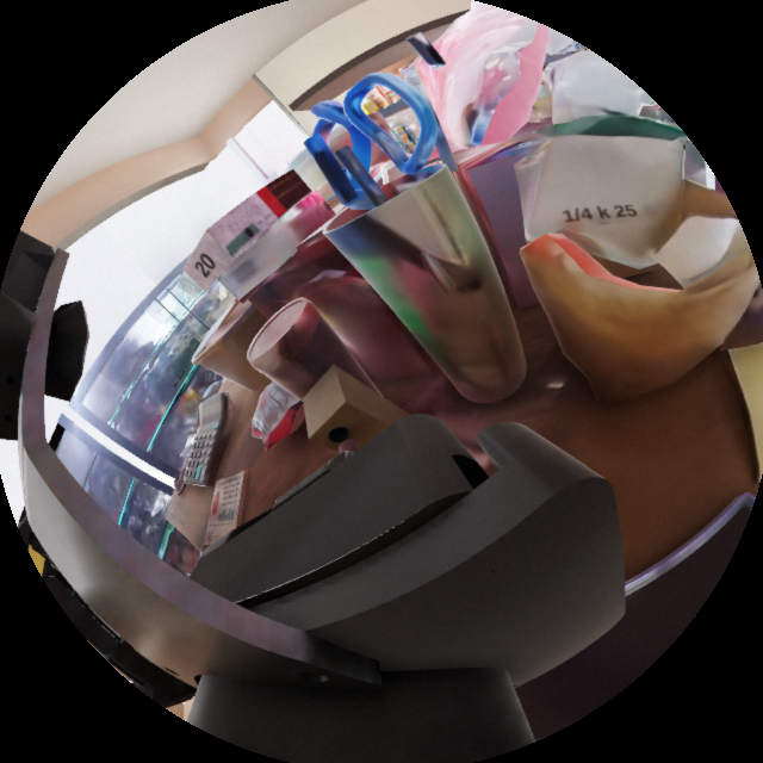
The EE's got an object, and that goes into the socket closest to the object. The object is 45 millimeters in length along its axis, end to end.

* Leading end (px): (347, 445)
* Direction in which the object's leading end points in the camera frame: [-0.41, -0.59, 0.69]
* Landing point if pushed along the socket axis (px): (344, 435)
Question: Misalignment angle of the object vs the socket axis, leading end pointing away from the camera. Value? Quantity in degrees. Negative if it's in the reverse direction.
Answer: -4
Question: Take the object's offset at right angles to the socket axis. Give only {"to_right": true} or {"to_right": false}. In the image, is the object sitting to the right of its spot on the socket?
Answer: {"to_right": true}
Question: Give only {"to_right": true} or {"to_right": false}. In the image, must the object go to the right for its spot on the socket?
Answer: {"to_right": false}
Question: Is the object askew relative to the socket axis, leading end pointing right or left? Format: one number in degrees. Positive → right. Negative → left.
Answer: -6
